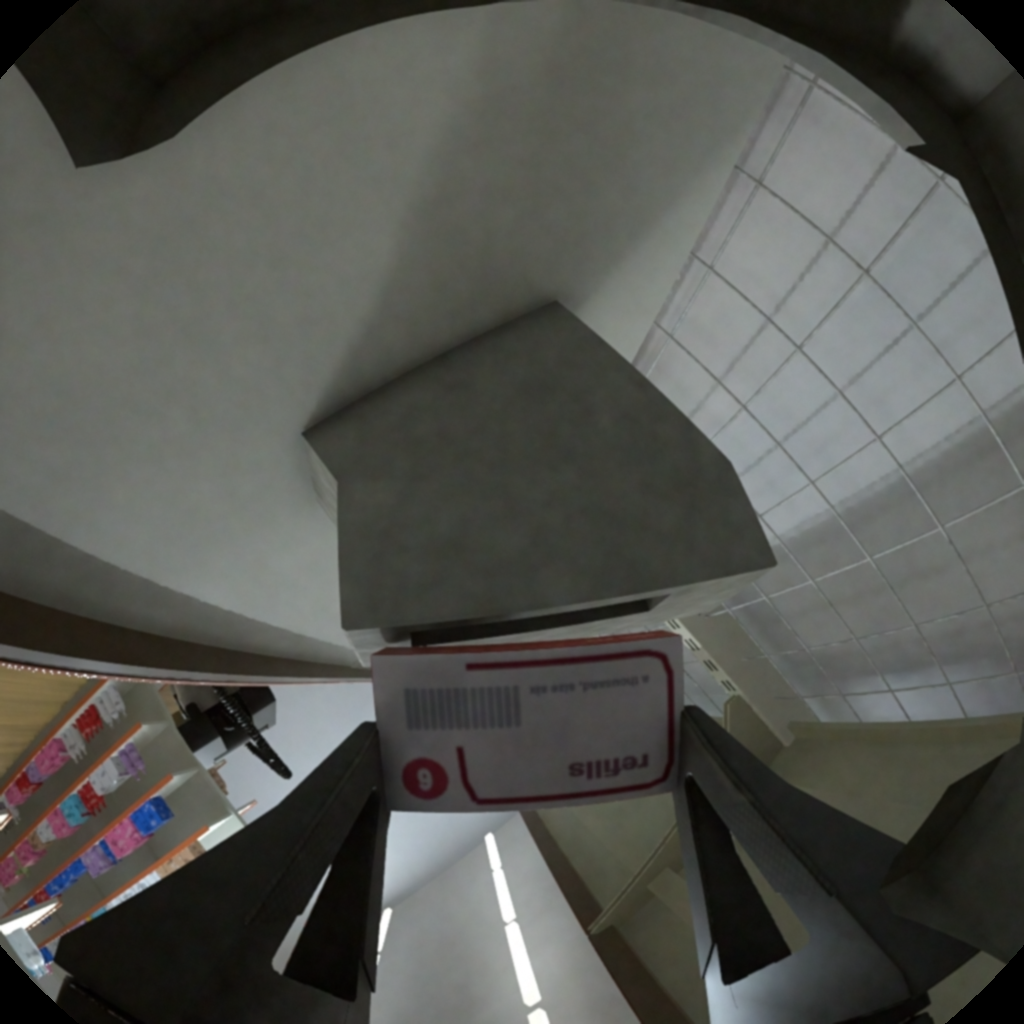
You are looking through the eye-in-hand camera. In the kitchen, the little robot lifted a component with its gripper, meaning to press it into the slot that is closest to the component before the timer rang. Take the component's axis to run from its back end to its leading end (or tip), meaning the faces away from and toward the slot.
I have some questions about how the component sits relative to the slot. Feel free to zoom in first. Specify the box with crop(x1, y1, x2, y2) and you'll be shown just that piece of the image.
crop(110, 430, 690, 1010)
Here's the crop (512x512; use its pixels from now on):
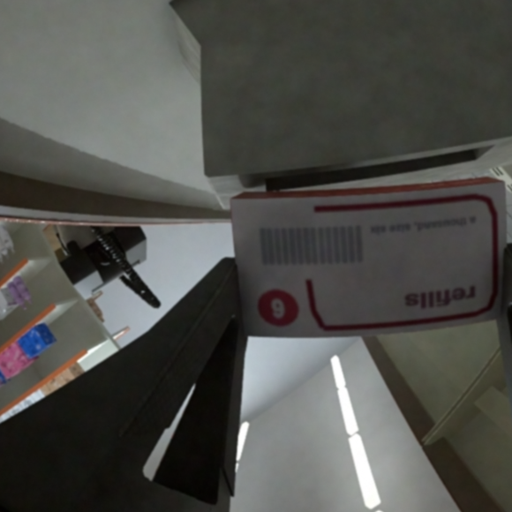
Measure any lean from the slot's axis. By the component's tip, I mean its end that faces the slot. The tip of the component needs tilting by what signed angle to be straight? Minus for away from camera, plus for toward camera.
-19°
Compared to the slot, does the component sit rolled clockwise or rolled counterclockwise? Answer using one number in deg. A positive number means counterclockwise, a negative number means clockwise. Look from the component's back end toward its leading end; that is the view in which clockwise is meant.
13
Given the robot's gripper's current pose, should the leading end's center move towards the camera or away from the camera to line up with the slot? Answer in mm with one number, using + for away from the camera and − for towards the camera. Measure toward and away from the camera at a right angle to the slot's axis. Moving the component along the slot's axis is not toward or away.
13
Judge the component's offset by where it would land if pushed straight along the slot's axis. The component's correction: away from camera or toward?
Away from the camera.
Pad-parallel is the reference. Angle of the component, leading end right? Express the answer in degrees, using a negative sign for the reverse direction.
-1
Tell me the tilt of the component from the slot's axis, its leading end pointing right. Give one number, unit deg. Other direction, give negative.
9
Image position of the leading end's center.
(368, 190)
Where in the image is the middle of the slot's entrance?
(385, 170)
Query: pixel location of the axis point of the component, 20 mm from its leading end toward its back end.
(372, 267)
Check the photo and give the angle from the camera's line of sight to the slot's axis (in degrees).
76
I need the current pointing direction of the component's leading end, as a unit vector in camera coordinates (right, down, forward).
[-0.06, -0.99, 0.16]
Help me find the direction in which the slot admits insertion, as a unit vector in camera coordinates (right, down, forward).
[-0.20, -0.85, 0.48]
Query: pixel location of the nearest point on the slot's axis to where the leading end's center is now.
(391, 195)
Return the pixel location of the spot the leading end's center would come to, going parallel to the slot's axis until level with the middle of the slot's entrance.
(362, 162)
